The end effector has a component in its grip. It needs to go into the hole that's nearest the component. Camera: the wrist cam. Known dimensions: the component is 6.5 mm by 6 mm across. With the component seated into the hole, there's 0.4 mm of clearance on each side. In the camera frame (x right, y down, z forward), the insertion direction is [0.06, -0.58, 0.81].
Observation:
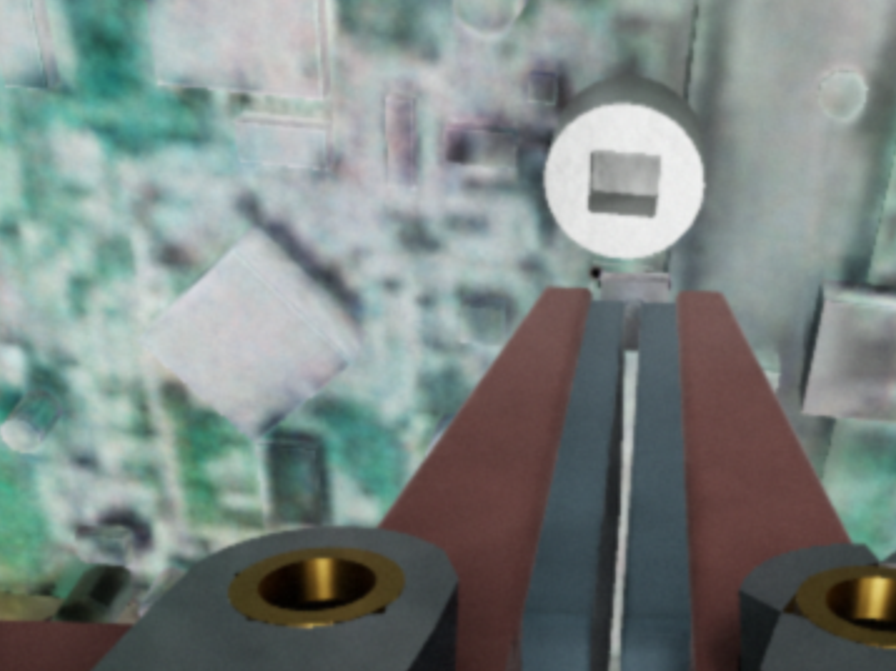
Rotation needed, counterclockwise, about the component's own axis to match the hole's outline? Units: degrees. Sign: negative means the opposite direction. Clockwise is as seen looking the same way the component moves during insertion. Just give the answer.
-4
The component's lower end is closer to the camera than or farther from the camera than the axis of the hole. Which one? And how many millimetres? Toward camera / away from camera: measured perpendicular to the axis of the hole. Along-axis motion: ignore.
Farther, 3.1 mm
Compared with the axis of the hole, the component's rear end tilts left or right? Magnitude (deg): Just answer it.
0°
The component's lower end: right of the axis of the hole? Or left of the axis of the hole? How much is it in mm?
Right, 2.5 mm
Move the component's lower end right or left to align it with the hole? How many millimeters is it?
Left, 2.5 mm
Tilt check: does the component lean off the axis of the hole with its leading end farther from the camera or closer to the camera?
Farther
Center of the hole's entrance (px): (624, 184)
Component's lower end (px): (635, 299)
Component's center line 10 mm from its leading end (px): (632, 332)
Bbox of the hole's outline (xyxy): [587, 149, 661, 218]
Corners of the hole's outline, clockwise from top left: (591, 149), (661, 155), (656, 218), (587, 212)
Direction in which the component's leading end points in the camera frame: [0.03, -0.44, 0.90]
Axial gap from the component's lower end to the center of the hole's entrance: 20.5 mm
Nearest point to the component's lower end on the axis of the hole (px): (612, 265)
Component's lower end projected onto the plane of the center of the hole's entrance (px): (643, 215)
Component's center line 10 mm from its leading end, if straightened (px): (629, 350)
